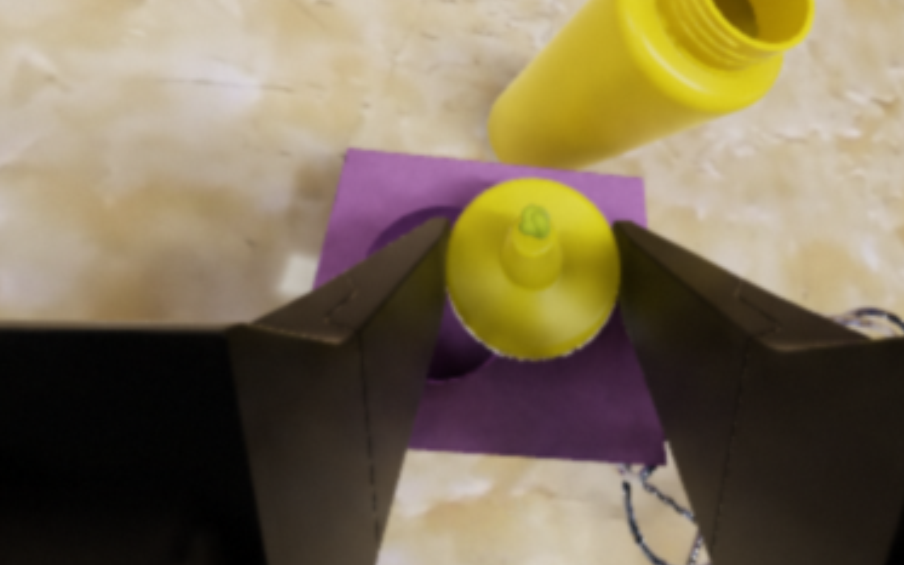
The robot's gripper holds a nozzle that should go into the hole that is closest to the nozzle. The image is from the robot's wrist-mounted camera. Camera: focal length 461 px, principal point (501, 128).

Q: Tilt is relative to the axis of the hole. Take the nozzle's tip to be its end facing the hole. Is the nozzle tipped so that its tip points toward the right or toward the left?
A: Its tip points toward the right.

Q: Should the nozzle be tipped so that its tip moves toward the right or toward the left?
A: Its tip should move toward the left.

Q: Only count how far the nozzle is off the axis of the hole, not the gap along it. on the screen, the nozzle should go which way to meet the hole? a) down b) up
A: a

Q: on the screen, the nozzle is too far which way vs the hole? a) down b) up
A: b
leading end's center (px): (531, 271)
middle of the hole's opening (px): (441, 286)
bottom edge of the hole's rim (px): (435, 382)
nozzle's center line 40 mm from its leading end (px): (533, 228)
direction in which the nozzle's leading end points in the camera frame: [0.05, 0.45, 0.89]
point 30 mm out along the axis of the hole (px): (438, 262)
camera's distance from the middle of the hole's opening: 12.6 cm

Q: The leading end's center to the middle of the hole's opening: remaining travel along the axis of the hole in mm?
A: Unclear from nearly end-on: about 2 to 16 mm. A look from the side would settle it.
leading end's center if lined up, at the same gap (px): (440, 279)
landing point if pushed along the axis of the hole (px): (525, 279)
